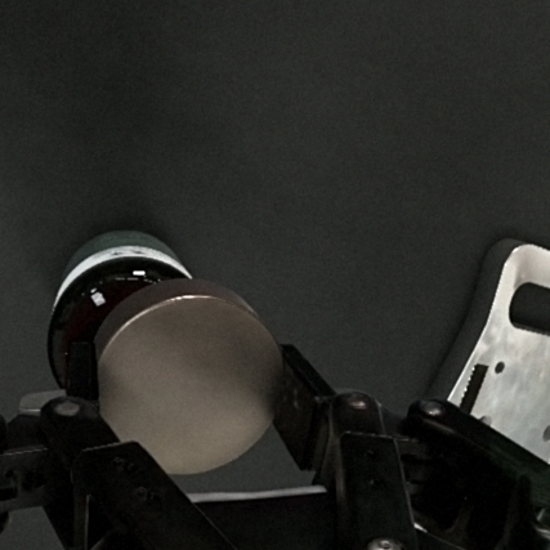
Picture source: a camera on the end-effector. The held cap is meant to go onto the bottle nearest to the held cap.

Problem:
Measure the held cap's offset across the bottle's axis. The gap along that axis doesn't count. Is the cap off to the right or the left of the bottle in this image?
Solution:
The right
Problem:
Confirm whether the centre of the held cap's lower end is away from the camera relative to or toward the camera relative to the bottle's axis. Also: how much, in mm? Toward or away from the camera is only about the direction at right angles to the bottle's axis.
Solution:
Toward, 4.7 mm
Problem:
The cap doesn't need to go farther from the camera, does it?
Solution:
Yes, it does.
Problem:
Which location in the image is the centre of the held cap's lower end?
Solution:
[179, 366]
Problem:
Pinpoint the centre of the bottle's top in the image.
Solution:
[138, 377]
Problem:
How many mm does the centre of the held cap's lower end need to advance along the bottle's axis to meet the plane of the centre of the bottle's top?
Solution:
11.1 mm
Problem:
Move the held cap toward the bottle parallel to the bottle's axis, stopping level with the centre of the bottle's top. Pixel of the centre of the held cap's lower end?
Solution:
[175, 353]
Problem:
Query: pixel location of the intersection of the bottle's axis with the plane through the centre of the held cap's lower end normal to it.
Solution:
[141, 391]
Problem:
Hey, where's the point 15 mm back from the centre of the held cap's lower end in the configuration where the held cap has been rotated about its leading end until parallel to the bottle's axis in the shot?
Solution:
[187, 386]
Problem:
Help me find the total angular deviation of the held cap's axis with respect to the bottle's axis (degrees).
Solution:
3°
